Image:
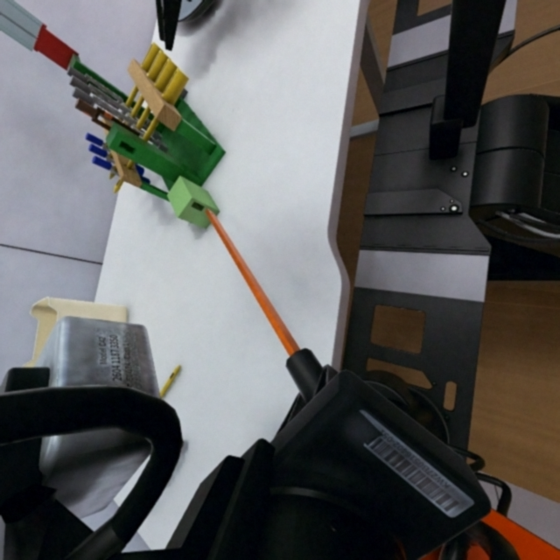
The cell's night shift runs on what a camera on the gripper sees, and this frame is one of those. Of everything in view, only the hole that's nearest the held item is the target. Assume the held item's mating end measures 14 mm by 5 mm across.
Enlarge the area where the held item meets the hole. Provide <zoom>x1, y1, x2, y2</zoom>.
<zoom>150, 170, 250, 270</zoom>
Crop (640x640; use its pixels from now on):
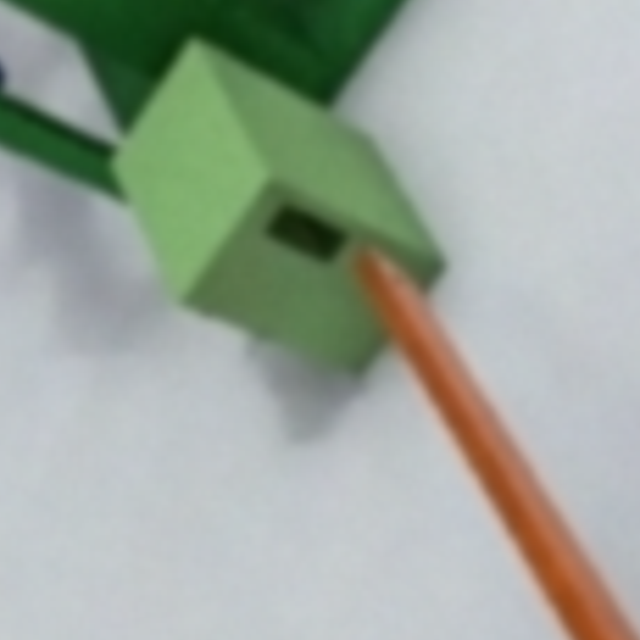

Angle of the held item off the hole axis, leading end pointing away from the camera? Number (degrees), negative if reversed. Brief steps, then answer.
Leading end at [369, 251]
50 mm back along its center line: [432, 354]
If it were straight, that would be at [453, 397]
The difference has a component of 42.9 px nearer to the camera
At about 3.68 px/mm, that's 42.9 / 3.68 = 11.7 mm
Its tail end leans asin(11.7 / 50) = 14° that way, so its leading end points further from the camera
So: 14

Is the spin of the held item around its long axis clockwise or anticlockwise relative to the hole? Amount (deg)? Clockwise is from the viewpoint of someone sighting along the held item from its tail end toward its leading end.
clockwise, 8 degrees

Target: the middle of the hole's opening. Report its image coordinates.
[307, 234]

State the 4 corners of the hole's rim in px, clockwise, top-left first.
[284, 201], [351, 234], [328, 265], [260, 234]

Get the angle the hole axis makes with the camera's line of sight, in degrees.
39 degrees

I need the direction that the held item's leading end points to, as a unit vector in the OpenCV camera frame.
[-0.44, -0.60, 0.67]

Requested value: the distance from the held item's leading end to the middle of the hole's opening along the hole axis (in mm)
14.7 mm

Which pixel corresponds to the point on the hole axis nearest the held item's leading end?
[328, 274]

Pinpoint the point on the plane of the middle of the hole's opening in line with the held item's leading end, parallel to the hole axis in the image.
[347, 211]
